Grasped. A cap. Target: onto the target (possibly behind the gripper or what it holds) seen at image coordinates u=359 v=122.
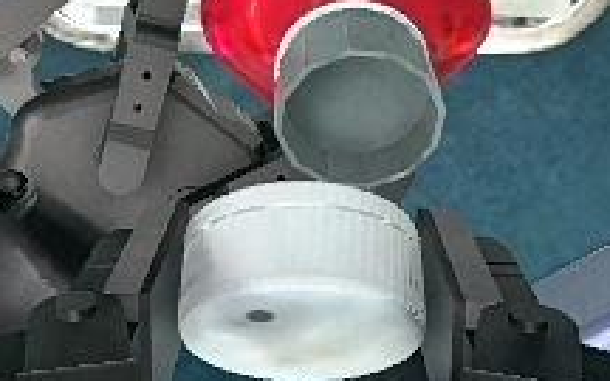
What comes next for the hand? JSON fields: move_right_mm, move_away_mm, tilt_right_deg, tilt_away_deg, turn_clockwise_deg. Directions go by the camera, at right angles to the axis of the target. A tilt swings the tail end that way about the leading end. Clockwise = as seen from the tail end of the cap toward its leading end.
{"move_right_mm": 12.5, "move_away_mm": -1.5, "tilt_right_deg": 2, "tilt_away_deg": -19, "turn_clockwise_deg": 0}
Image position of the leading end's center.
(301, 241)
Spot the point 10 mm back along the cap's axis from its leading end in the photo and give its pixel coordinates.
(301, 295)
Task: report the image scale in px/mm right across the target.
4.9
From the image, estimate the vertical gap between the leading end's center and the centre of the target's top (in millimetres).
32
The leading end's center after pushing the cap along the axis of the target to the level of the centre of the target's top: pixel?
(298, 132)
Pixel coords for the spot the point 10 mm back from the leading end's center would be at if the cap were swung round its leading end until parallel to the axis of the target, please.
(301, 284)
